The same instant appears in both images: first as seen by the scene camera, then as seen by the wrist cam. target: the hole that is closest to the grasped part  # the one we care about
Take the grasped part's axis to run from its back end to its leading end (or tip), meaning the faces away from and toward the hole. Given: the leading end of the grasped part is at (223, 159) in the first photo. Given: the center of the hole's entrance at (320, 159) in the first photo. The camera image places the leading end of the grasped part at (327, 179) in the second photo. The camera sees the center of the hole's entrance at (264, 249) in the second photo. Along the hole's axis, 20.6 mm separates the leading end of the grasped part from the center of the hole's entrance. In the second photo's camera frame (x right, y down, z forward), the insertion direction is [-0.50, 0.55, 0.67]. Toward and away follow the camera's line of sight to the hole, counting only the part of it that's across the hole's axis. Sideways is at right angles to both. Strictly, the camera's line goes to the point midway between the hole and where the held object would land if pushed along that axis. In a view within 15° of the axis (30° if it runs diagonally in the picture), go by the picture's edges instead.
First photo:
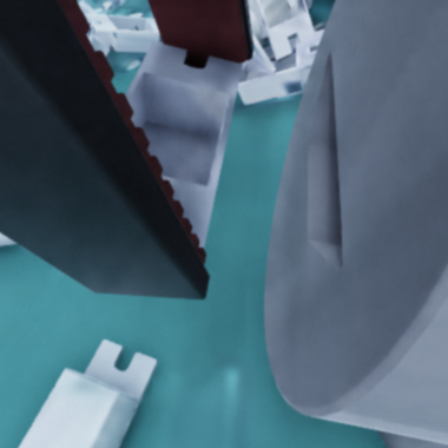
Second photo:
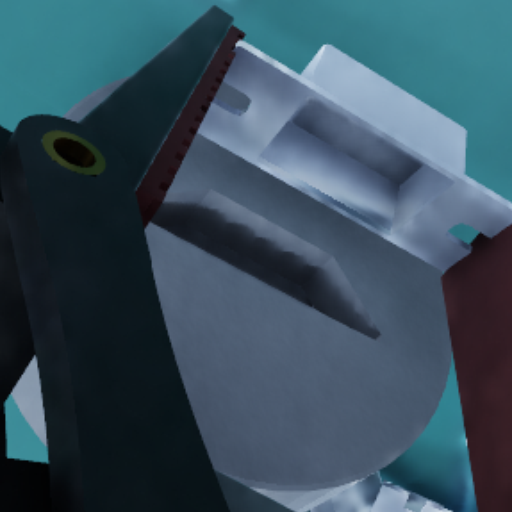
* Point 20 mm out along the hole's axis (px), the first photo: (228, 142)
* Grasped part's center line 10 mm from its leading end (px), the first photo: (181, 151)
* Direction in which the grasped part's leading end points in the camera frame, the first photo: [0.98, 0.20, -0.01]
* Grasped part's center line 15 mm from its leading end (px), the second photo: (367, 136)
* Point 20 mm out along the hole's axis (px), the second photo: (311, 199)
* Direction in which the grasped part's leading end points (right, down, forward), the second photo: [-0.49, 0.54, 0.68]
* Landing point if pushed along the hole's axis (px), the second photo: (280, 231)
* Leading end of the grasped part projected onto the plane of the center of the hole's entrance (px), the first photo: (309, 175)

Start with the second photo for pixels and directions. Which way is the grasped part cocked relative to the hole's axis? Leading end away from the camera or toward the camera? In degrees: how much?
Away, 1 degree

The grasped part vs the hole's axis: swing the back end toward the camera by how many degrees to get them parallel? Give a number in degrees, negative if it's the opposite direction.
-1

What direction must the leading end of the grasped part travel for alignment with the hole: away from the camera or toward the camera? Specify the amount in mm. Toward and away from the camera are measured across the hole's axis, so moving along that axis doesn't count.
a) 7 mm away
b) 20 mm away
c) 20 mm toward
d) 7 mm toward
d

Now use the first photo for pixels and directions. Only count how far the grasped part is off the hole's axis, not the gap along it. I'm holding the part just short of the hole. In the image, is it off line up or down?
down

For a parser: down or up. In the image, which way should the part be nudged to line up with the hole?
up
